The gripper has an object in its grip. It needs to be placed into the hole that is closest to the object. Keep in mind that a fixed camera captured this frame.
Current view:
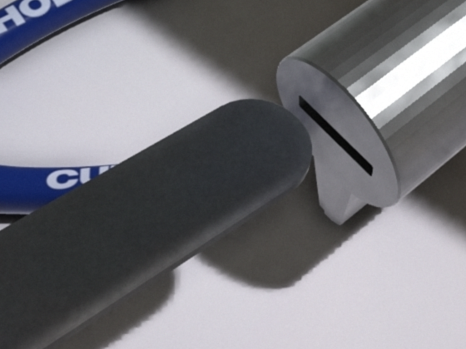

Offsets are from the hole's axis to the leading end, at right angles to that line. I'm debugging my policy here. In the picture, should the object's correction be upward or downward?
Downward
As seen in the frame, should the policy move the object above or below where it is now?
Below
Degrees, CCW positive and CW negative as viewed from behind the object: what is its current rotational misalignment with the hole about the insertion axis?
-3°
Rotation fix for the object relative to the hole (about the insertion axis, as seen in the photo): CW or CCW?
CCW
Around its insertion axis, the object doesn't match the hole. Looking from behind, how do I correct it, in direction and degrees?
Counter-clockwise by 3°
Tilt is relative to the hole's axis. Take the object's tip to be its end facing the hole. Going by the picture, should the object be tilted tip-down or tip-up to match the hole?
tip-up
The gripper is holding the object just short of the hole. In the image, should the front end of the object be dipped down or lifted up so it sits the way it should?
up
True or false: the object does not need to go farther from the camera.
False
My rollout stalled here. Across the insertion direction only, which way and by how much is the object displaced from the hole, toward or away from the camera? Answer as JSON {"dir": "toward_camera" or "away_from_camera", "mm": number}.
{"dir": "toward_camera", "mm": 9.0}
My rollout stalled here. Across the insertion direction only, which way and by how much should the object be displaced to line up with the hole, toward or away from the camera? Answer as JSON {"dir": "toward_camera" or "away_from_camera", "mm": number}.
{"dir": "away_from_camera", "mm": 9.0}
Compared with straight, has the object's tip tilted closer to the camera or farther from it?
Farther from the camera.
